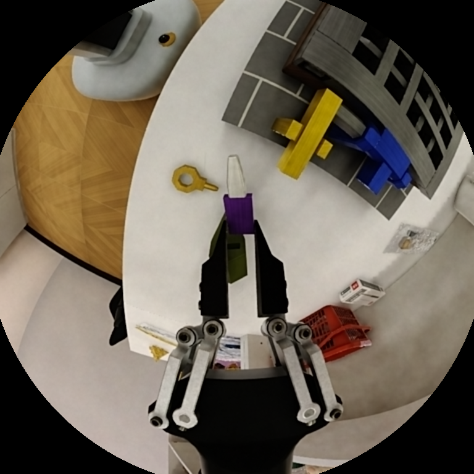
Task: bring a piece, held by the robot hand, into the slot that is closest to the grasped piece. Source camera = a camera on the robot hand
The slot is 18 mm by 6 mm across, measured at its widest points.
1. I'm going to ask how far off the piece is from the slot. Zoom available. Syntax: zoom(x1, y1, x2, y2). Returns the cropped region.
zoom(160, 110, 310, 260)
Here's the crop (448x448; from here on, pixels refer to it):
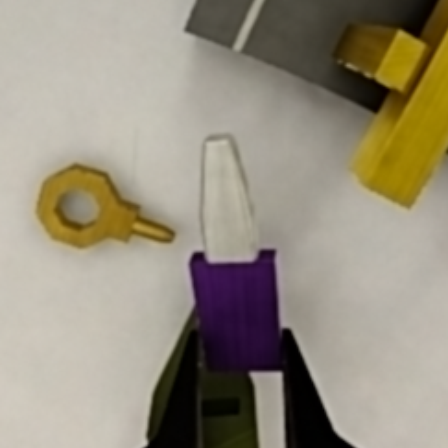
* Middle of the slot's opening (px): [201, 408]
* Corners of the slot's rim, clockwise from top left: [166, 402], [238, 397], [239, 414], [164, 419]
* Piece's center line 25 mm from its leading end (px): [234, 268]
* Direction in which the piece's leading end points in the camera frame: [0.11, 0.75, 0.66]
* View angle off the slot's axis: 47°
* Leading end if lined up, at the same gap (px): [195, 371]
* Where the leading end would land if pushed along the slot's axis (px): [248, 403]
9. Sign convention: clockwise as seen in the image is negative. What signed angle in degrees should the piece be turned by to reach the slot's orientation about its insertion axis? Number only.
8
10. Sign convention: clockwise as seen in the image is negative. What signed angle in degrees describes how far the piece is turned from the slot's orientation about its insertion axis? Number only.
-8
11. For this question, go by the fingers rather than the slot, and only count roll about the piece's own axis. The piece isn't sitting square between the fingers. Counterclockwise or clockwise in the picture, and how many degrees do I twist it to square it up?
Counterclockwise, 8°
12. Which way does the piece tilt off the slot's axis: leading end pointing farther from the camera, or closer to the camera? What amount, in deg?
1° farther
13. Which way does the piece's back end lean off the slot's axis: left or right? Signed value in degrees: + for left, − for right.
1
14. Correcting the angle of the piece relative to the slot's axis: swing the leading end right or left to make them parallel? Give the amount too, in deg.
1° left
